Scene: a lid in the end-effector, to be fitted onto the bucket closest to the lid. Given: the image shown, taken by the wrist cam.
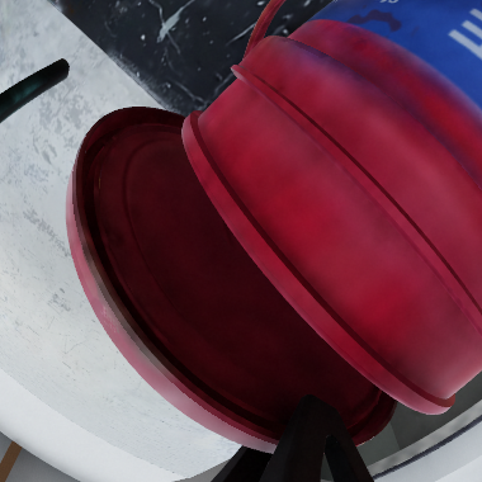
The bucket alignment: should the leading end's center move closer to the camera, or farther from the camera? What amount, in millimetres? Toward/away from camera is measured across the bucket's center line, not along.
Unclear from this view: probably between 0.0 mm and 17.0 mm farther. A closer look or another angle would help.
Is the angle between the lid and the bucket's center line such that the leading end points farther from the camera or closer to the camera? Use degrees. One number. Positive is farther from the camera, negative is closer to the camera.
-6
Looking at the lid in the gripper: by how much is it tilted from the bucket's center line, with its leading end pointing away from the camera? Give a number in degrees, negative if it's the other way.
-6
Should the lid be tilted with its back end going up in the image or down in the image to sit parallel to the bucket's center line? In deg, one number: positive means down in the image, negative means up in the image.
1
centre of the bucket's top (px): x=332, y=251
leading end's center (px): x=279, y=240
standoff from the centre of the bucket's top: 15.2 mm
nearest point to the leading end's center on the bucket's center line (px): x=312, y=269
